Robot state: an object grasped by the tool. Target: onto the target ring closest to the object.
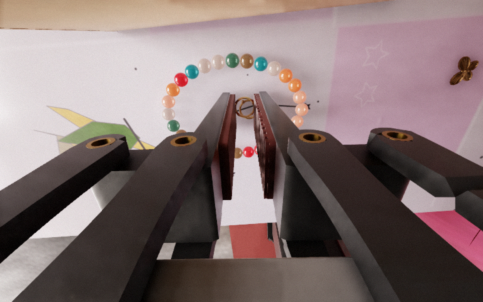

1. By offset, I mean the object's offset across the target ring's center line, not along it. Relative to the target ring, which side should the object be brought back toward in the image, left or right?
Right
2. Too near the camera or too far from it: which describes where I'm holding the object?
Too near the camera.
